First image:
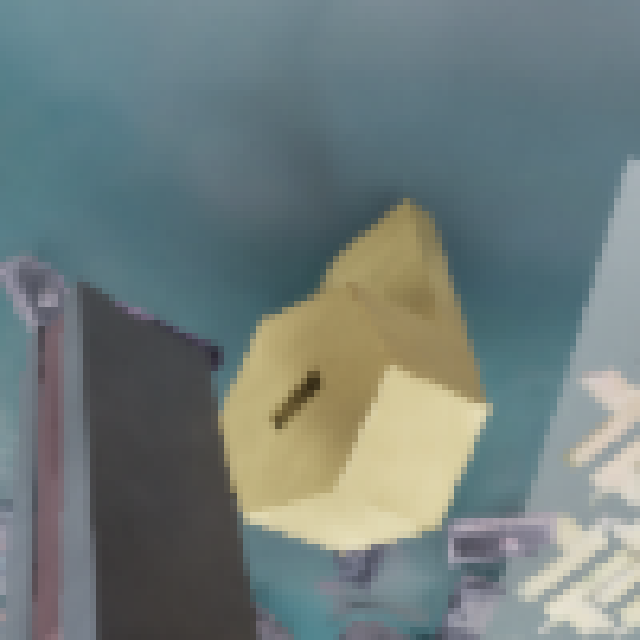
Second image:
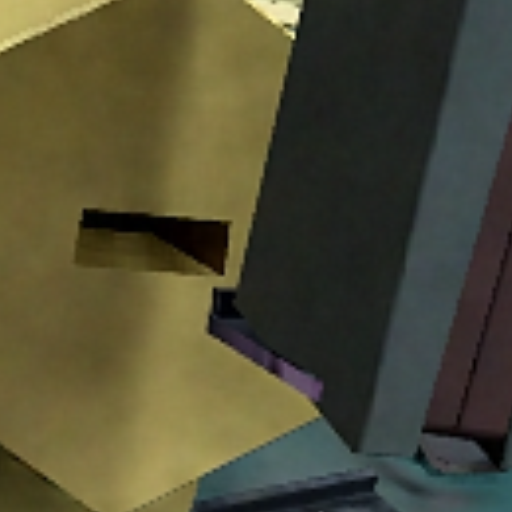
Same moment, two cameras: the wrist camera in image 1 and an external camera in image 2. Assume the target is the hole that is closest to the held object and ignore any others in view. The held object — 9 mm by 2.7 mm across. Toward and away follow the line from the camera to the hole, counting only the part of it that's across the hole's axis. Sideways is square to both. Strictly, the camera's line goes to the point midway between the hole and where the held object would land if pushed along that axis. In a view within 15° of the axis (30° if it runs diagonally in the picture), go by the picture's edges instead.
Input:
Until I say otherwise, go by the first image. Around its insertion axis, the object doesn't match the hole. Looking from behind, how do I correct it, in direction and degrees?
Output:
Clockwise by 4°
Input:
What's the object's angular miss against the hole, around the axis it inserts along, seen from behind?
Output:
4 degrees counterclockwise
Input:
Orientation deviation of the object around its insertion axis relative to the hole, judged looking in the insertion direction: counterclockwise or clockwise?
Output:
counterclockwise
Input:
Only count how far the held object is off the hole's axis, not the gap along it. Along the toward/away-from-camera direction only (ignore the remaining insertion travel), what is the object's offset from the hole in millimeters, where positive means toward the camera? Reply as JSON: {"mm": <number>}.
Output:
{"mm": -2}
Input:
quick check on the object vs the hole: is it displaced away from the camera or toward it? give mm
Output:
away from the camera, 2 mm
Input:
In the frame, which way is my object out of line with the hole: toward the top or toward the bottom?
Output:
bottom
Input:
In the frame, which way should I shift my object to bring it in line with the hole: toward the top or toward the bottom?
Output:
top
